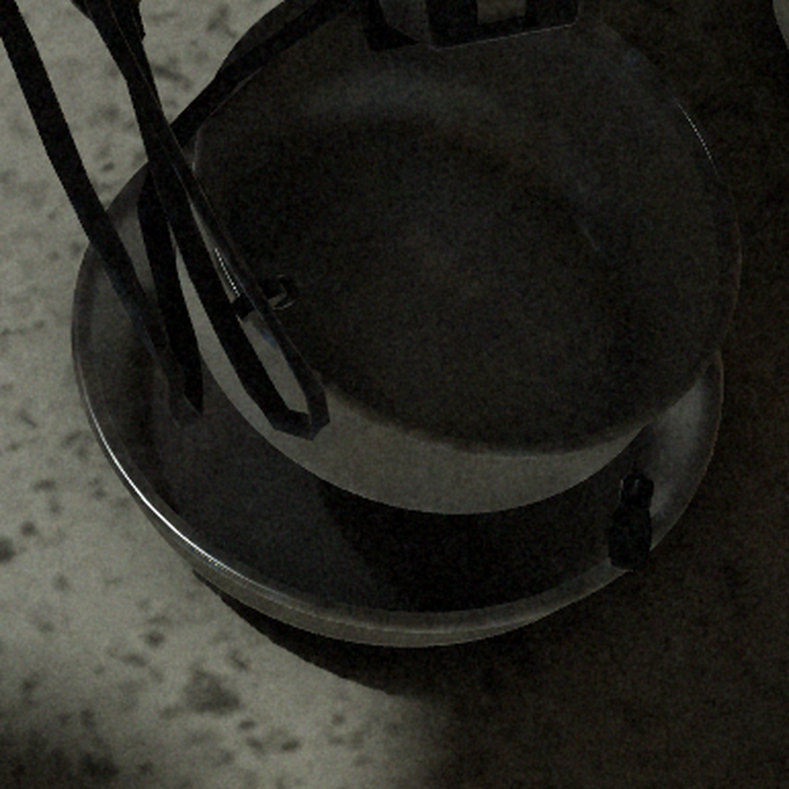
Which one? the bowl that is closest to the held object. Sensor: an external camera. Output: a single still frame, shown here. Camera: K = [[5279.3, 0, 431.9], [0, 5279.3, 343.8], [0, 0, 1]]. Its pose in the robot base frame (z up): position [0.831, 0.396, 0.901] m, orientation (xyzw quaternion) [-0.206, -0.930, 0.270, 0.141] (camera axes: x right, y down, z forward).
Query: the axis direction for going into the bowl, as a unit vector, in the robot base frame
[0.00, 0.00, -1.00]
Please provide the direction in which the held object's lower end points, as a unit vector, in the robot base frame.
[0.11, -0.12, -0.99]
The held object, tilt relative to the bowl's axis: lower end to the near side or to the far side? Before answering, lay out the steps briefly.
If it were straight, the held object would be seen about 36° from end-on
It's seen about 35° from end-on
Its tail end leans 36 - 35 = 1° to the near side, so its lower end points to the far side
Answer: far side
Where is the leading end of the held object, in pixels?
[408, 310]
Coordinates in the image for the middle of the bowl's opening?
[400, 345]
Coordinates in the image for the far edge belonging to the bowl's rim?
[462, 105]
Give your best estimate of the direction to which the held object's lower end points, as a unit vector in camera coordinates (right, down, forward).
[-0.30, 0.49, 0.82]
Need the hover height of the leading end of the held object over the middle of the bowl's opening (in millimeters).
11.8
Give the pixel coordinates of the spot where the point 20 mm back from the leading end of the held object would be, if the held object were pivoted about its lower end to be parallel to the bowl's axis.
[423, 253]
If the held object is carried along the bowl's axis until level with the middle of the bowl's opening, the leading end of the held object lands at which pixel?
[400, 343]
